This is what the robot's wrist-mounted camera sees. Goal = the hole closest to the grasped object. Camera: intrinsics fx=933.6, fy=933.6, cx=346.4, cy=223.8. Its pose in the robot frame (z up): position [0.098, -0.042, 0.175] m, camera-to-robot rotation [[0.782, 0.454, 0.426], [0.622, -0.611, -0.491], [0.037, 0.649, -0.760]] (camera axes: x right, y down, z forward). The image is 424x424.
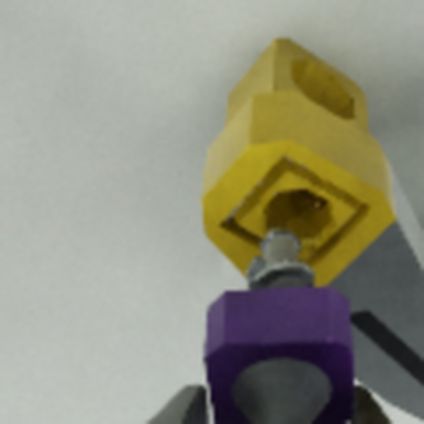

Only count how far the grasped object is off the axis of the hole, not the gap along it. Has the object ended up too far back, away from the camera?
No

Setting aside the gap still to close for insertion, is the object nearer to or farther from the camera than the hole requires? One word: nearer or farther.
nearer

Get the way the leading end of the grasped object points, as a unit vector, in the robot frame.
[-0.02, -0.02, -1.00]

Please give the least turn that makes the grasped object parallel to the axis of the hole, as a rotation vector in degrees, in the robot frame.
[1, -1, 0]

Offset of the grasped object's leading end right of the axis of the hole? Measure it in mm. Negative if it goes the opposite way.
-2.9

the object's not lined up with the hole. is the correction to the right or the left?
to the right
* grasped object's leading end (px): [280, 236]
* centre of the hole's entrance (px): [297, 218]
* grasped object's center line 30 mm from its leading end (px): [281, 369]
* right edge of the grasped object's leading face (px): [298, 236]
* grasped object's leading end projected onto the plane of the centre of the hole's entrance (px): [281, 204]
